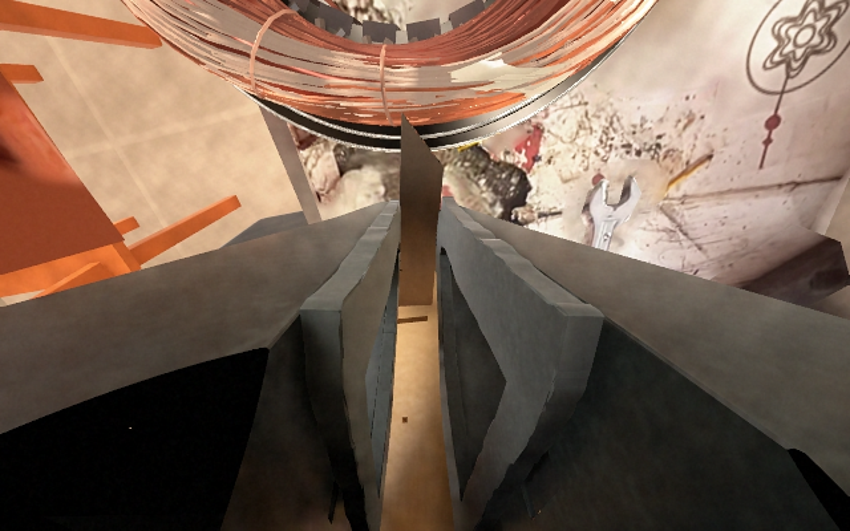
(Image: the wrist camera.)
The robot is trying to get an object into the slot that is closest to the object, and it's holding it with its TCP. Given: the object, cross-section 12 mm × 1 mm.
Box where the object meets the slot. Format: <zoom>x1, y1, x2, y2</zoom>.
<zoom>350, 190, 520, 360</zoom>
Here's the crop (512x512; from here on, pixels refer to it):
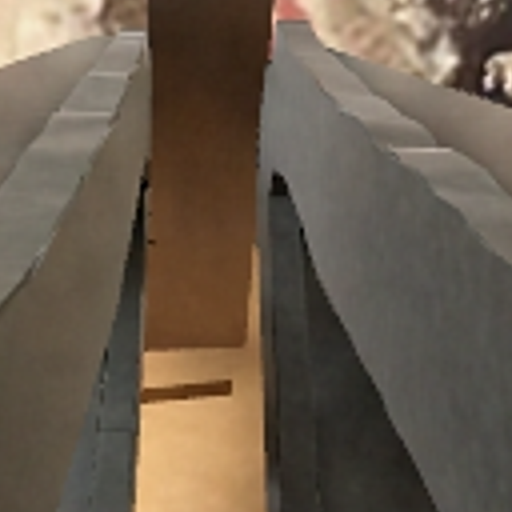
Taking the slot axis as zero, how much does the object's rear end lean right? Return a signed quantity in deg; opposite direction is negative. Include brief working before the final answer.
Leading end at (192, 346)
30 mm back along its center line: (197, 157)
If it were straight, that would be at (131, 147)
The difference has a component of 59.0 px right
At about 10.92 px/mm, that's 59.0 / 10.92 = 5.4 mm
Its rear end leans asin(5.4 / 30) = 10° that way, so its leading end points left
Final answer: +10
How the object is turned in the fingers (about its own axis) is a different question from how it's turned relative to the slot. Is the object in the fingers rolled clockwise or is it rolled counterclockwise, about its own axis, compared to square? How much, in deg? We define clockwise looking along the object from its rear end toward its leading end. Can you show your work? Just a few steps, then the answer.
Across its leading end, its midline runs from (139, 348) to (245, 344)
Square in the fingers, that would run from (139, 345) to (245, 346)
So it's rolled about 3° counterclockwise
Final answer: counterclockwise, 3°
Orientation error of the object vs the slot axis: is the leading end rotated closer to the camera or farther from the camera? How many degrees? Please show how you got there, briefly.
Leading end at (192, 346)
30 mm back along its center line: (197, 157)
If it were straight, that would be at (131, 147)
The difference has a component of 23.9 px closer to the camera
At about 6.96 px/mm, that's 23.9 / 6.96 = 3.4 mm
Its rear end leans asin(3.4 / 30) = 7° that way, so its leading end points farther from the camera
Final answer: farther, 7°
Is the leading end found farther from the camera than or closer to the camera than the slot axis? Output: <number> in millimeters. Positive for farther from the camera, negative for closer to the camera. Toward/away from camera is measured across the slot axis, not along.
+2.5
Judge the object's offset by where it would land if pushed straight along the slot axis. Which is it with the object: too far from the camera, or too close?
Too far from the camera, 2.5 mm.
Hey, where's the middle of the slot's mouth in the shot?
(175, 393)
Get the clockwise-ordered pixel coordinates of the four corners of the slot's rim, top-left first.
(120, 391), (232, 379), (232, 395), (118, 406)
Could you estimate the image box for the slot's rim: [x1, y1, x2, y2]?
[118, 379, 232, 406]
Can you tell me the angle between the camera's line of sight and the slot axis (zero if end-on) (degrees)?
37°
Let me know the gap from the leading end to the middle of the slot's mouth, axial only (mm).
4.0 mm
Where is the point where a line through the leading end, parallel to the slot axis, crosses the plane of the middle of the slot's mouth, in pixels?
(199, 366)
